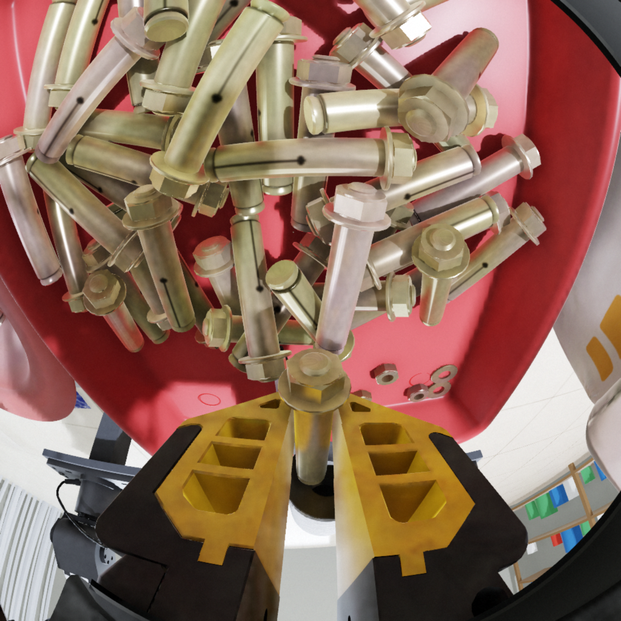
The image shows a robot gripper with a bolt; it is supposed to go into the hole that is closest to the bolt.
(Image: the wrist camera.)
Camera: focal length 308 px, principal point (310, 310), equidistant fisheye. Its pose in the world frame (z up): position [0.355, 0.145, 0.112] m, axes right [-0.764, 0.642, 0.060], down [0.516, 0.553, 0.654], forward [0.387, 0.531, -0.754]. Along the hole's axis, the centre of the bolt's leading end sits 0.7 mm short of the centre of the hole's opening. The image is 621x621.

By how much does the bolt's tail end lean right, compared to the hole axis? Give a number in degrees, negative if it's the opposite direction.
0
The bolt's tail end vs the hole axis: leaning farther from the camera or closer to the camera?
farther
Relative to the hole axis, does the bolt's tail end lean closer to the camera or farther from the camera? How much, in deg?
8° farther
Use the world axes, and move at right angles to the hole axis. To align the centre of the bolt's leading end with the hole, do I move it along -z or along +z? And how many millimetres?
2 mm +z
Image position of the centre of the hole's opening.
(327, 478)
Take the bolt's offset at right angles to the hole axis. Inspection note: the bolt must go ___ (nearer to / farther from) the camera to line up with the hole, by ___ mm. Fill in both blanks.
Nearer to, 1 mm
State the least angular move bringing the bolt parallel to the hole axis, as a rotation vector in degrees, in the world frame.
[-6, 5, 1]
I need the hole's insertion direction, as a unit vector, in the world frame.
[0.65, 0.76, 0.00]
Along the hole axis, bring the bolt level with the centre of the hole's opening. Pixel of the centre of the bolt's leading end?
(311, 474)
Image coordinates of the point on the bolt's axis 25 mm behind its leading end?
(312, 439)
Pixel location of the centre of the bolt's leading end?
(311, 473)
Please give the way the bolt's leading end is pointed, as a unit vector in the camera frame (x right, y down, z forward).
[-0.01, 0.84, 0.55]
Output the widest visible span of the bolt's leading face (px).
28
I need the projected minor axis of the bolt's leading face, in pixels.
24
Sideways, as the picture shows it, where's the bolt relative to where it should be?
Too far left
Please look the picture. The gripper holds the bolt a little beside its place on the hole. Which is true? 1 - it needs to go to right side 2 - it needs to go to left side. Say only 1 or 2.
1
